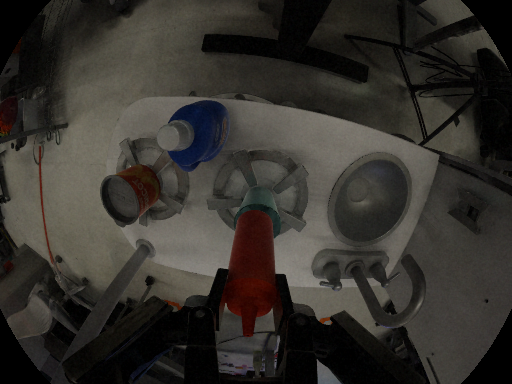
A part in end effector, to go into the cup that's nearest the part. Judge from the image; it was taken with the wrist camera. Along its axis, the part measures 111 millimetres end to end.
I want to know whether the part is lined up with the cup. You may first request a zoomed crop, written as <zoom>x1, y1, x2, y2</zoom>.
<zoom>150, 150, 380, 380</zoom>
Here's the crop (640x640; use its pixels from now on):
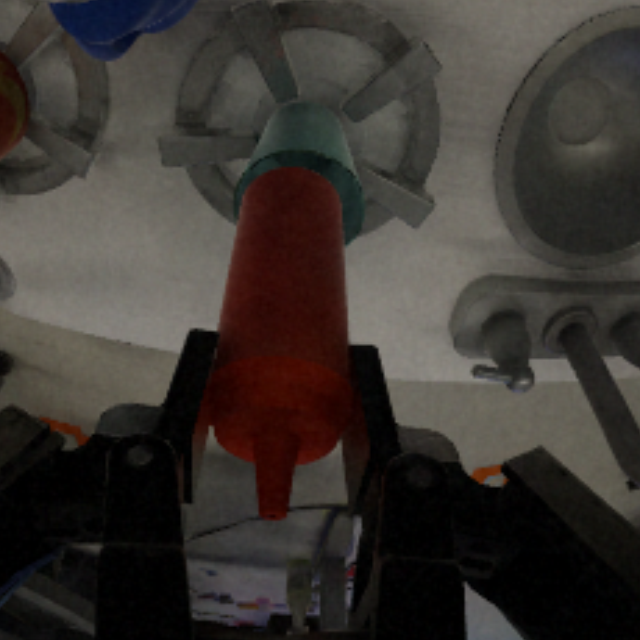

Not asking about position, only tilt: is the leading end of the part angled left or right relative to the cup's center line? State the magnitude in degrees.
0°
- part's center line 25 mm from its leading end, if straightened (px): (288, 249)
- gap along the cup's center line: 9 mm

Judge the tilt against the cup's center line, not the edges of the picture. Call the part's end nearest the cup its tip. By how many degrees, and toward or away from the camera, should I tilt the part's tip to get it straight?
3 degrees, away from the camera.

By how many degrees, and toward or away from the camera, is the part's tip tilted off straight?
3 degrees, toward the camera.
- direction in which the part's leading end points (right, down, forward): [0.03, -0.41, 0.91]
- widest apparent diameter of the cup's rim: 127 px
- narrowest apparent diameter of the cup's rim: 107 px
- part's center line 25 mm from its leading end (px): (288, 253)
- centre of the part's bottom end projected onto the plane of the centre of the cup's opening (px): (292, 196)
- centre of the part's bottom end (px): (291, 208)

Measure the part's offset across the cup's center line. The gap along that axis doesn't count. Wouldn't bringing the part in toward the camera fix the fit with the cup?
No

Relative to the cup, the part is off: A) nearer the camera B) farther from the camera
A
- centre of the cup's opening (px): (298, 209)
